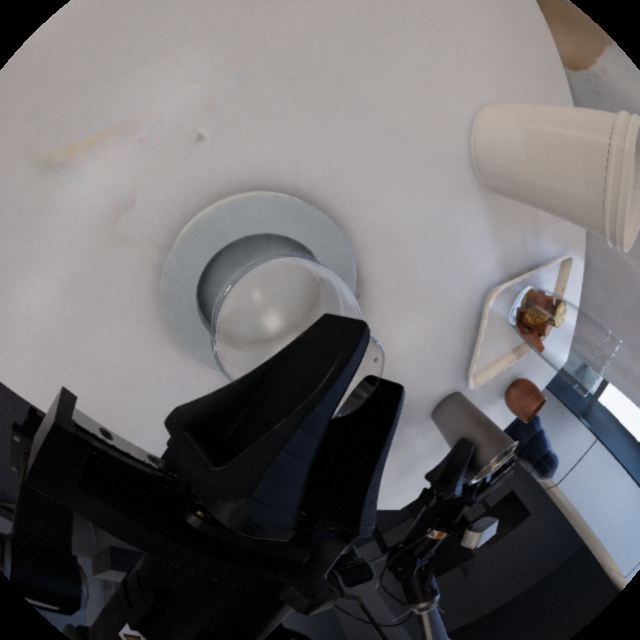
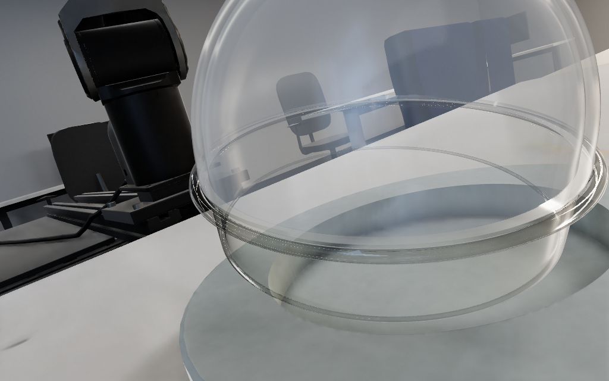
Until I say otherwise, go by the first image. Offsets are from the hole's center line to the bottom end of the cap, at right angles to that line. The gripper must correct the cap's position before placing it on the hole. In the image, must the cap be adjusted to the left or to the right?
To the left
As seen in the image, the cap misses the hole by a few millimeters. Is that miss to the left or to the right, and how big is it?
To the right, 1.9 mm
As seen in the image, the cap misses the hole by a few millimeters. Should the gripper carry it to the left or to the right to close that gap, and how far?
To the left, 1.9 mm
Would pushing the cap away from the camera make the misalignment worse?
Yes
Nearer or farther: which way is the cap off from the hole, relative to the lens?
Farther
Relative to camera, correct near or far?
Near
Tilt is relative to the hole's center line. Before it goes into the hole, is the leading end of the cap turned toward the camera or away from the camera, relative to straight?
away
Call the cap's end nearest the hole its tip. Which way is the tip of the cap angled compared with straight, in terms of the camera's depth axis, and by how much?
Away from the camera, 5°
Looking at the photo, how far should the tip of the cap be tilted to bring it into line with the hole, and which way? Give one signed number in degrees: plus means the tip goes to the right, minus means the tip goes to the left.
16°
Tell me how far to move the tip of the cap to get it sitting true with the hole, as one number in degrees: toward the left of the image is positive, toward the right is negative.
-16°
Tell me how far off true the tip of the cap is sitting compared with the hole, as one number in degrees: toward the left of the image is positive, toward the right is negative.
16°
